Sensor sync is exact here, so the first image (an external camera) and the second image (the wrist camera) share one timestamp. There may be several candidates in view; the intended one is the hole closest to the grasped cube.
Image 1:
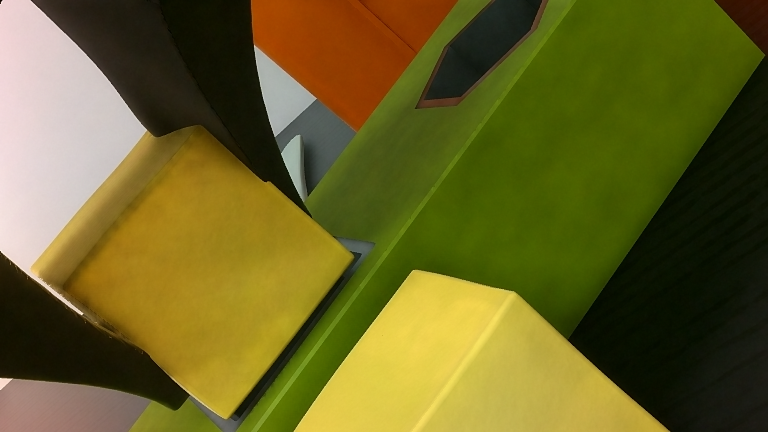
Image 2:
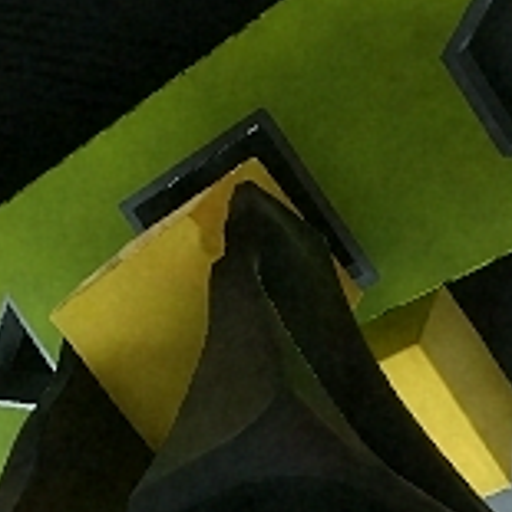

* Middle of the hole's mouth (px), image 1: (272,323)
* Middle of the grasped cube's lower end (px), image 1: (259,323)
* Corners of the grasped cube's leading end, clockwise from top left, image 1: (285,240), (357,257), (228,423), (172,382)
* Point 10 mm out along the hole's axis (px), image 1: (230,290)
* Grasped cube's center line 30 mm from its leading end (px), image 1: (131,214)
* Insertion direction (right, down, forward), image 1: [0.72, 0.61, 0.32]
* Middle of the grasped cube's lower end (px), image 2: (242,267)
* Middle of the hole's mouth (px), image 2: (242,240)
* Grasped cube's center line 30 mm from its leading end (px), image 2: (189,336)
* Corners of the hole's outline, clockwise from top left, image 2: (131,208), (264,121), (363,274), (222,347)
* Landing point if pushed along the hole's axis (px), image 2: (247,261)
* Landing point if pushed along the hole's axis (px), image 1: (273,333)
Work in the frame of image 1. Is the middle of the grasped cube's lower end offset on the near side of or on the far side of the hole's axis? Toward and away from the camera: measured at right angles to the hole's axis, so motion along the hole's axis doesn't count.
Near side
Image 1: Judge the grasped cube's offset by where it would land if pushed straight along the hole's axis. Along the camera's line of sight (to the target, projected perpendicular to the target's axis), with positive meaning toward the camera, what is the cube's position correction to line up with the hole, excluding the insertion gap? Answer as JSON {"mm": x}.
{"mm": -4.2}
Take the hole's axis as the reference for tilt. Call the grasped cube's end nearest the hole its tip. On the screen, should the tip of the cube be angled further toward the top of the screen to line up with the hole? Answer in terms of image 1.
Yes
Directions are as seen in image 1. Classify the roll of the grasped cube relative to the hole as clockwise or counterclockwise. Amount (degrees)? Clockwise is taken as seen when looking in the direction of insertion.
Counterclockwise, 2 degrees
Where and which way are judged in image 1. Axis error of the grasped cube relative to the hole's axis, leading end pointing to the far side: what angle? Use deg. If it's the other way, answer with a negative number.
4
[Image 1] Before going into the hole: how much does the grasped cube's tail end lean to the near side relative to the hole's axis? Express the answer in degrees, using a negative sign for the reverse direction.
4
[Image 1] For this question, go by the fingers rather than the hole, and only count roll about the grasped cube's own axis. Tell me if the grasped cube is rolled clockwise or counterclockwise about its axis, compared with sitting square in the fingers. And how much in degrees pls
Clockwise, 2 degrees
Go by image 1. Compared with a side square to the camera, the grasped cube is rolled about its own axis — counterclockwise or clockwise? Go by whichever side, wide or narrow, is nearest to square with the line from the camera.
Counterclockwise
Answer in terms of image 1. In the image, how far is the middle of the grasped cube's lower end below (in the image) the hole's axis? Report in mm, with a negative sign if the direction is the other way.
1.4
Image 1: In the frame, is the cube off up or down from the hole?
down
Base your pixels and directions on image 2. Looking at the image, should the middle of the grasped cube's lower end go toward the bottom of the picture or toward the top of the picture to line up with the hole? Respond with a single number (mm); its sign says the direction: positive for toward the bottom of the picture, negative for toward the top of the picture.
-4.3
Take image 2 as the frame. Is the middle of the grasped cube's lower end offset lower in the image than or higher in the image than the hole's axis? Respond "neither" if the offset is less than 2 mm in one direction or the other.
Lower
